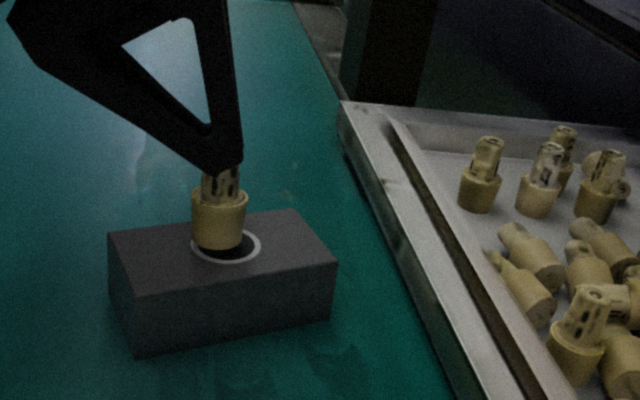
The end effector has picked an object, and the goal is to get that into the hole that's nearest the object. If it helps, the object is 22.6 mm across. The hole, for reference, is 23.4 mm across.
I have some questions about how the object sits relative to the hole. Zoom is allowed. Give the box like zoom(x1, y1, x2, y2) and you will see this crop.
zoom(120, 150, 270, 300)
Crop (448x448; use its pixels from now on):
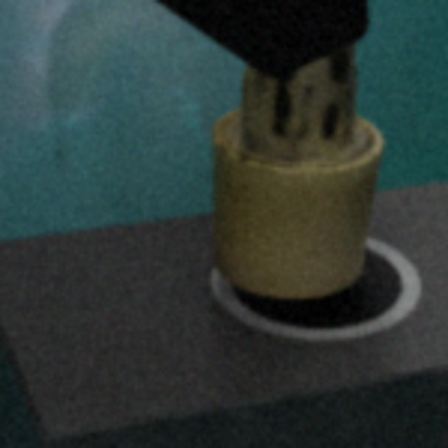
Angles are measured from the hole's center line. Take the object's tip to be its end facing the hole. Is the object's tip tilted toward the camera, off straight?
Yes.
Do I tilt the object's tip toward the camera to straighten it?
No.
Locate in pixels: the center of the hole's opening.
(316, 281)
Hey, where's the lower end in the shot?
(288, 265)
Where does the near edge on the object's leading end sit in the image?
(285, 300)
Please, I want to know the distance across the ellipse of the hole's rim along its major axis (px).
172 px
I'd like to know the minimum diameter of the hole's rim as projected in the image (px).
92 px
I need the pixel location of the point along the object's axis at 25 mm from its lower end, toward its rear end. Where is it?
(301, 96)
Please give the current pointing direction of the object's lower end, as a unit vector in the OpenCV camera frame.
[-0.12, 0.91, 0.40]
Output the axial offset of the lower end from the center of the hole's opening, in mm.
2 mm
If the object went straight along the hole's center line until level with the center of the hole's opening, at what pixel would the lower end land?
(287, 279)
